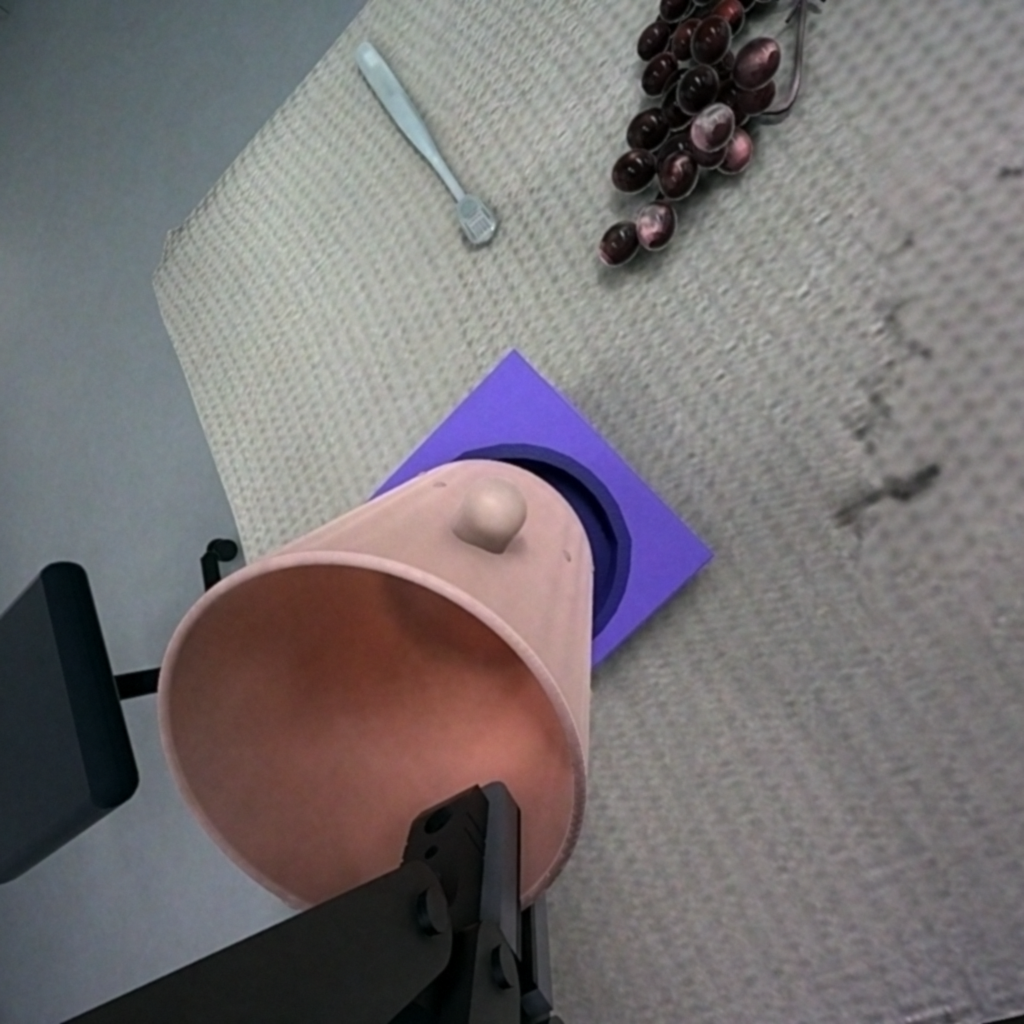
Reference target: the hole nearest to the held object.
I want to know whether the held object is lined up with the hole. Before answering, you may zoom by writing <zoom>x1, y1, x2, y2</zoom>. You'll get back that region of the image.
<zoom>250, 310, 740, 800</zoom>
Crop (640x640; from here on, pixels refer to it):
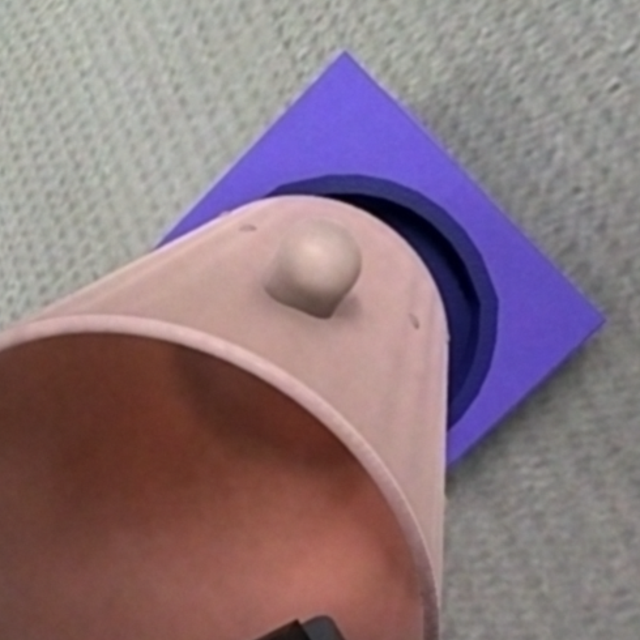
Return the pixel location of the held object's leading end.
(305, 333)
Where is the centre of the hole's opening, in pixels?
(346, 326)
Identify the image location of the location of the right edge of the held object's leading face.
(447, 343)
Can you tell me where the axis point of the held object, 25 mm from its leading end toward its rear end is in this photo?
(280, 372)
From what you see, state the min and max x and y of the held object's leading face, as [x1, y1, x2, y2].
[172, 196, 446, 458]
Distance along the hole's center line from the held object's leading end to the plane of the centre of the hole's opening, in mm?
Can't tell exactly from nearly end-on: probably 9 to 31 mm. A side view would help.
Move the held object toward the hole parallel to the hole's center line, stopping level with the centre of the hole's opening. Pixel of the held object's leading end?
(308, 313)
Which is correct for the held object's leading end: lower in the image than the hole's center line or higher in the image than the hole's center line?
Higher
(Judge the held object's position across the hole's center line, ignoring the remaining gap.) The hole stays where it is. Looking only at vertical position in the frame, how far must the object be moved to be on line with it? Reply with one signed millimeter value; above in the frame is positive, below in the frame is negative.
-3.8 mm
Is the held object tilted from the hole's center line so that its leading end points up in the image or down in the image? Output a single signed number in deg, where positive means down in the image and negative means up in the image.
-6.9
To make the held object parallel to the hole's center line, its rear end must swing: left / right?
Right
